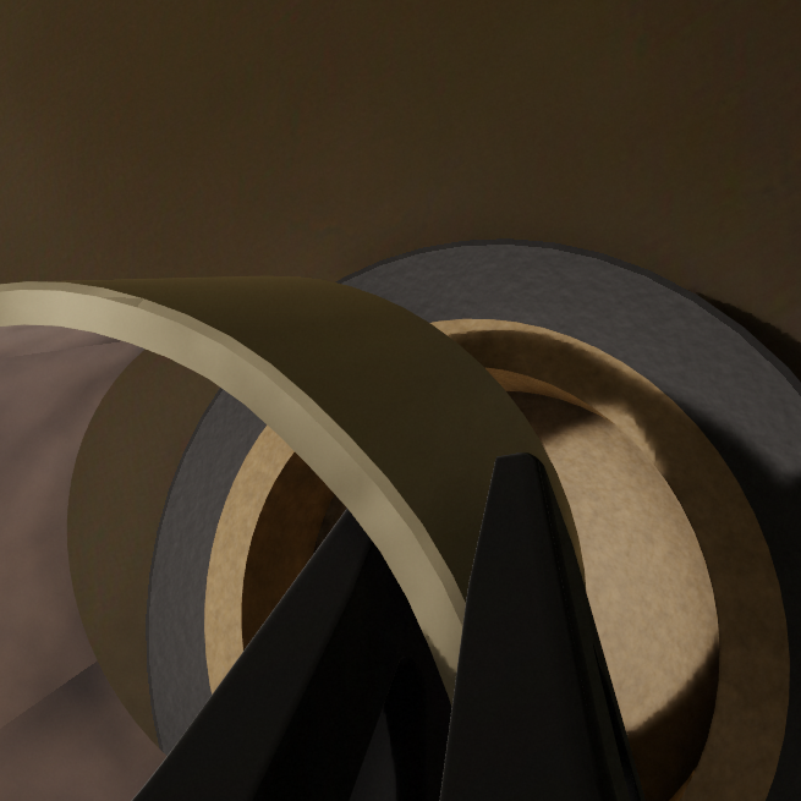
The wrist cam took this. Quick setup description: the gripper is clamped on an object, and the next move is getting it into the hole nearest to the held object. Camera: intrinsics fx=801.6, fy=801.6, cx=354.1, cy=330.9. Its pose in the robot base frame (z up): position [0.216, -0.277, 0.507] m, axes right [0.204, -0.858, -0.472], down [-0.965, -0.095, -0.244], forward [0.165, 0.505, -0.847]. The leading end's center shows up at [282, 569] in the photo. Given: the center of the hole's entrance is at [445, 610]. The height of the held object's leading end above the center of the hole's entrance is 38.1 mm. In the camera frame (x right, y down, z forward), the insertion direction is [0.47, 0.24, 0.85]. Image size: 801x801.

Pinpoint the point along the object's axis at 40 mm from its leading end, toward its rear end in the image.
[101, 714]
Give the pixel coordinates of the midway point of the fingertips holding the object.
[471, 501]
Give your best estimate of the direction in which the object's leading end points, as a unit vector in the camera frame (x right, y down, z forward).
[0.36, -0.08, 0.93]
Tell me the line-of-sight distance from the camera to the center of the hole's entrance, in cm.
15.0 cm
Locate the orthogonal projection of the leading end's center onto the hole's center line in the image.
[340, 625]
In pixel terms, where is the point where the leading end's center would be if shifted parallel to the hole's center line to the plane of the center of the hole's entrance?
[396, 568]
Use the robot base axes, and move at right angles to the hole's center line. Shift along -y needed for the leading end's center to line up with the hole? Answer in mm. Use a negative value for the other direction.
10.9
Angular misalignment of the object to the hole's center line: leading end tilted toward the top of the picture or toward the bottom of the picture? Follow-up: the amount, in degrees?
up, 20°
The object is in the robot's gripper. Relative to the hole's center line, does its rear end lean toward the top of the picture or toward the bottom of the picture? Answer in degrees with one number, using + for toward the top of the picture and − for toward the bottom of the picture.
-20
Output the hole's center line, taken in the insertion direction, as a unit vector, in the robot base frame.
[0.00, 0.00, -1.00]
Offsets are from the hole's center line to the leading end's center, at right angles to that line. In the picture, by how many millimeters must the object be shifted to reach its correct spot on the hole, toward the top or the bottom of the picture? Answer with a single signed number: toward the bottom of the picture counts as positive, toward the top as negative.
+7.9 mm
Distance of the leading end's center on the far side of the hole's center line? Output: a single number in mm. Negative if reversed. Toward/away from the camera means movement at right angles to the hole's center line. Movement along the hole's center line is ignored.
9.0
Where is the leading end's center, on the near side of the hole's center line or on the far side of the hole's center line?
far side
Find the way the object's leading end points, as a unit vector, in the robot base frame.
[0.30, 0.17, -0.94]
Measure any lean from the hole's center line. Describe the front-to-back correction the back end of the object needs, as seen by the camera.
Leaning away from the camera
